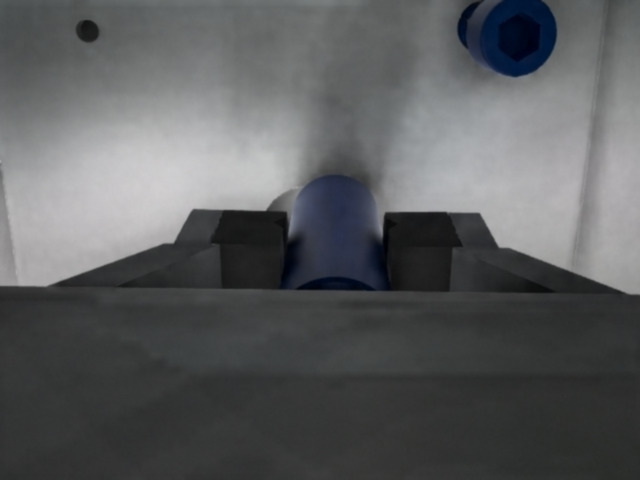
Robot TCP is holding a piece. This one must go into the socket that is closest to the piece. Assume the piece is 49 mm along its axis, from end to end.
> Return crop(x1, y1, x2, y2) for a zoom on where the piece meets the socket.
crop(180, 60, 430, 310)
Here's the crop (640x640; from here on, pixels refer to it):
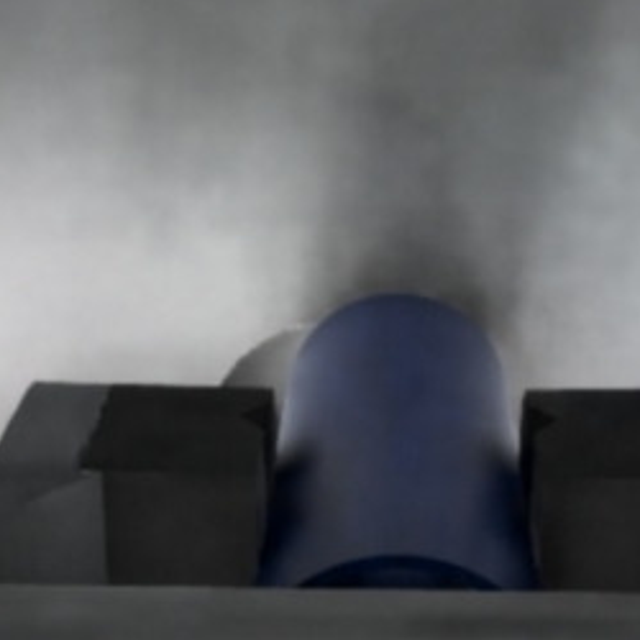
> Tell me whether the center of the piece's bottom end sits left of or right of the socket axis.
right
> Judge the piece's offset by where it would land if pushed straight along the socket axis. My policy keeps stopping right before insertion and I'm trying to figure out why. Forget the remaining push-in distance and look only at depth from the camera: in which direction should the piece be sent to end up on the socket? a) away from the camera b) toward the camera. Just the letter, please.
a
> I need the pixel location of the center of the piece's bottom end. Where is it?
(396, 398)
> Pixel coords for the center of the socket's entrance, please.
(322, 435)
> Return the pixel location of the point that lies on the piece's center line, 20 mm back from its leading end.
(397, 496)
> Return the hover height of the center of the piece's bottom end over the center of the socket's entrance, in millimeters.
4
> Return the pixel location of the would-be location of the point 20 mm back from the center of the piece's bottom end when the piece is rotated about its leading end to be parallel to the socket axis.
(438, 494)
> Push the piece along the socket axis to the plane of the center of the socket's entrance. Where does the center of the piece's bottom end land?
(390, 382)
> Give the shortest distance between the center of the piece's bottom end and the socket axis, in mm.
7
